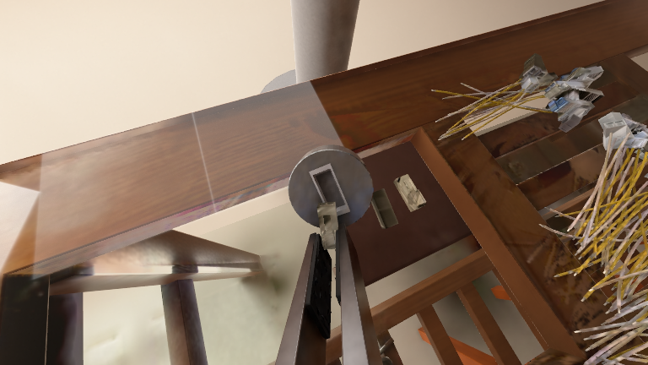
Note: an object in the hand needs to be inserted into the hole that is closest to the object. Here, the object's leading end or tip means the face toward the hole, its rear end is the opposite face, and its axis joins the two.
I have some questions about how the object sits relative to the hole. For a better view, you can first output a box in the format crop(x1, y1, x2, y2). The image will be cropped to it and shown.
crop(240, 150, 380, 290)
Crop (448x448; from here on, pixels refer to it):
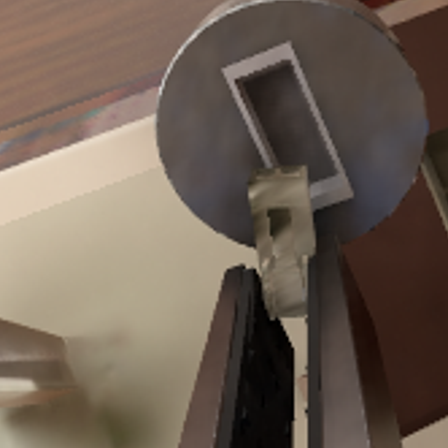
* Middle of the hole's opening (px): x=289, y=134
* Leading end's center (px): x=287, y=233
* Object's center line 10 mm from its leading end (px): x=284, y=255
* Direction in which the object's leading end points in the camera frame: [0.09, -0.23, 0.97]
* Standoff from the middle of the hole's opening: 6 mm
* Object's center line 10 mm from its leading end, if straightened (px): x=286, y=259
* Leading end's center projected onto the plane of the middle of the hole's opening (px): x=288, y=217
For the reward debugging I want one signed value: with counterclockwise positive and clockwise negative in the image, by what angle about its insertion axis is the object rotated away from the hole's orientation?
-15°
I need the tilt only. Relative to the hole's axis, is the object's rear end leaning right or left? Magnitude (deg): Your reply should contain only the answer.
Left, 2°
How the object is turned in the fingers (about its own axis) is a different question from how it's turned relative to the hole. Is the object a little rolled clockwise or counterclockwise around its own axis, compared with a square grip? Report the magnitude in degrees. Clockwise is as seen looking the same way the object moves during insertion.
Clockwise, 15°
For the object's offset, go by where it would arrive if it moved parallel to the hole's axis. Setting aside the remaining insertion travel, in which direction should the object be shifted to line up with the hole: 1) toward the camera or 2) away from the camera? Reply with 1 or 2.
1
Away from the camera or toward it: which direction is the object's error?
Away from the camera.
